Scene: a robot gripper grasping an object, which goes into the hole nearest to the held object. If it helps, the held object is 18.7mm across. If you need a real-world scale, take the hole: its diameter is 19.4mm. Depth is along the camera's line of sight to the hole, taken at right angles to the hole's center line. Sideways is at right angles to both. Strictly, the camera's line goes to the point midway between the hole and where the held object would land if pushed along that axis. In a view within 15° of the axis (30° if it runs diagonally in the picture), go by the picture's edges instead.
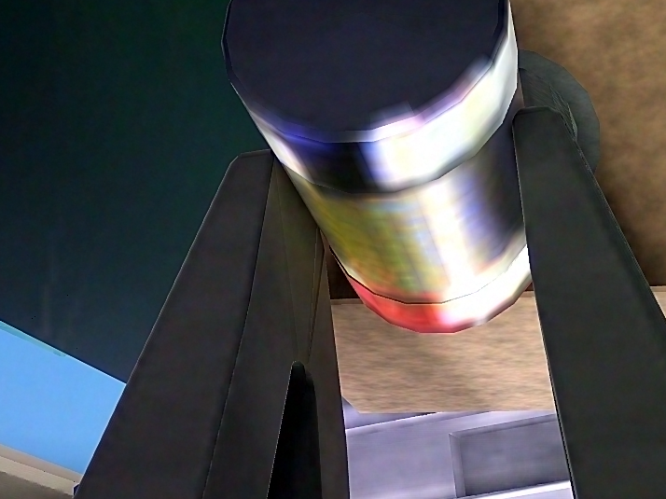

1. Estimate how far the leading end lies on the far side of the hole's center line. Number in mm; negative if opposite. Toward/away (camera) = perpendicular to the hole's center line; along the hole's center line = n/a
-8.7

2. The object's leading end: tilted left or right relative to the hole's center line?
Left

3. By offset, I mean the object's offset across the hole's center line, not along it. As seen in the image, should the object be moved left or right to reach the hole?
Right

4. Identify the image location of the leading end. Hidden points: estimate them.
[443, 239]

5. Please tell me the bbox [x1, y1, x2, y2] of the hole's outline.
[379, 63, 577, 238]

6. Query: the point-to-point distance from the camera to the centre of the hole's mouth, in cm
10.4 cm

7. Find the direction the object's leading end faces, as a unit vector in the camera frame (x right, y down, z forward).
[0.15, 0.45, 0.88]

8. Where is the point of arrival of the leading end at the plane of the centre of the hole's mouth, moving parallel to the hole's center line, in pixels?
[448, 247]

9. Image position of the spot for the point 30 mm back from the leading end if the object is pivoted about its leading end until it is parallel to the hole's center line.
[344, 50]

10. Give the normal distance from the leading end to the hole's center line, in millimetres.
10.8 mm
